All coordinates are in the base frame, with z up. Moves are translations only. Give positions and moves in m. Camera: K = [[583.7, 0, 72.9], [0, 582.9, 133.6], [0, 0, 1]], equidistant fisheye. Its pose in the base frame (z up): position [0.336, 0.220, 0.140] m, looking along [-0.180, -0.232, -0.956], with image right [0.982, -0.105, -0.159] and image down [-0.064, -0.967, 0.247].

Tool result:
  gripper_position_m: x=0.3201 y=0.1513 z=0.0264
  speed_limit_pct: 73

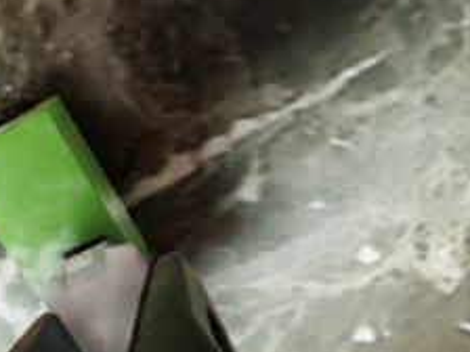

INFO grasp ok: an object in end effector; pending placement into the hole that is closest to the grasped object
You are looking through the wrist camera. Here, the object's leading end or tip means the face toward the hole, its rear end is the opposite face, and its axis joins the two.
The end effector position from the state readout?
x=0.3201 y=0.1513 z=0.0264

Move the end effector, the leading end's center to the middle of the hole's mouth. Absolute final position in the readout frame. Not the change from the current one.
x=0.3188 y=0.1485 z=0.0205
